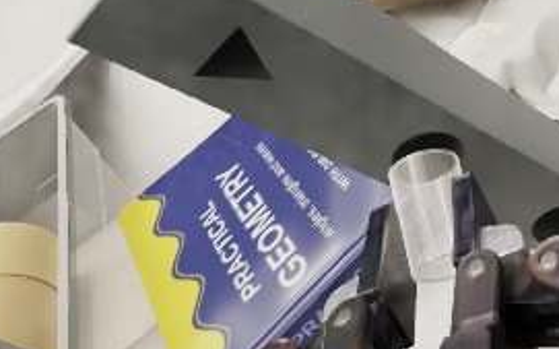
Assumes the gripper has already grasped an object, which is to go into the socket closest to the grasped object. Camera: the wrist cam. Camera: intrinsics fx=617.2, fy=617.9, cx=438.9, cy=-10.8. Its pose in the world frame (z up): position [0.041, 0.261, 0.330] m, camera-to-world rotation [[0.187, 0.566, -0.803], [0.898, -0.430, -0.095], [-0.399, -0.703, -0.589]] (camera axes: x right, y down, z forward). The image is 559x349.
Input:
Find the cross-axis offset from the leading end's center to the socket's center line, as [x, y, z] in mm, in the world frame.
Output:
[0.0, 2.1, -0.5]

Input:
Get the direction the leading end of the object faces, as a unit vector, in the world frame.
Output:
[-0.98, 0.04, 0.21]

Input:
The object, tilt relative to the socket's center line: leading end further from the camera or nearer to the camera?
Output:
nearer

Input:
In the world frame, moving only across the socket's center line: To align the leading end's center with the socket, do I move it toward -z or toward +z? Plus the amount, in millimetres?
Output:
1 mm -z

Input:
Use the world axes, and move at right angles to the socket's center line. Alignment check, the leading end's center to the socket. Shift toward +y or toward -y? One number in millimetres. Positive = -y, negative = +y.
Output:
-2

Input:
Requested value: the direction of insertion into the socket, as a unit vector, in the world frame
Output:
[-1.00, 0.00, 0.00]
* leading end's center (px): (423, 167)
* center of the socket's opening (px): (428, 157)
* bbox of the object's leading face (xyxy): [388, 148, 458, 185]
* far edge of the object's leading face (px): (427, 182)
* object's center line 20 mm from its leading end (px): (437, 225)
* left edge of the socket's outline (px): (392, 166)
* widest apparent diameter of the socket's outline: 74 px
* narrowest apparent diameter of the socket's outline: 48 px
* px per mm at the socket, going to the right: 2.9
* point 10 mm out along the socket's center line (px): (433, 181)
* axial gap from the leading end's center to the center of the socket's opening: 3 mm
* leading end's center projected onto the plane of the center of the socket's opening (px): (422, 159)
